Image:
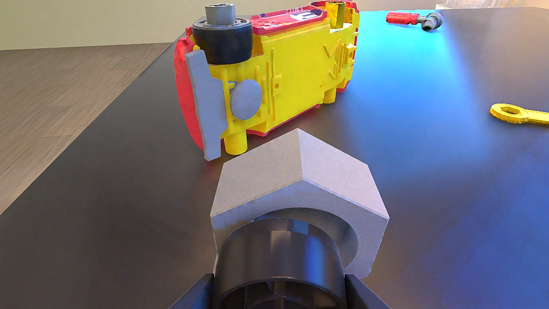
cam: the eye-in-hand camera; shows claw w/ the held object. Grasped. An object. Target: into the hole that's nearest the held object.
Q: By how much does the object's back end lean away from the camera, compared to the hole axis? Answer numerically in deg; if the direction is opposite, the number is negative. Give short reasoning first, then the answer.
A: If it were straight, the object would be seen about 56° from end-on
It's seen about 53° from end-on
Its back end leans 56 - 53 = 3° towards the camera, so its leading end points away from the camera
So: -3
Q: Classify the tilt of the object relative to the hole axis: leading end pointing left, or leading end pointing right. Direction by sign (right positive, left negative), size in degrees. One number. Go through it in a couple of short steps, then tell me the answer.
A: Leading end at (279, 259)
10 mm back along its center line: (279, 282)
If it were straight, that would be at (279, 283)
The difference has a component of 0.2 px right
At about 2.74 px/mm, that's 0.2 / 2.74 = 0.1 mm
Its back end leans asin(0.1 / 10) = 1° that way, so its leading end points left
So: -1
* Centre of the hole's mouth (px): (296, 249)
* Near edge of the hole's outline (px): (296, 207)
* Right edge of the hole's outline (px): (357, 248)
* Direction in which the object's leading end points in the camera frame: [0.01, -0.53, 0.85]
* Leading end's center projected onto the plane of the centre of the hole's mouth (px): (279, 250)
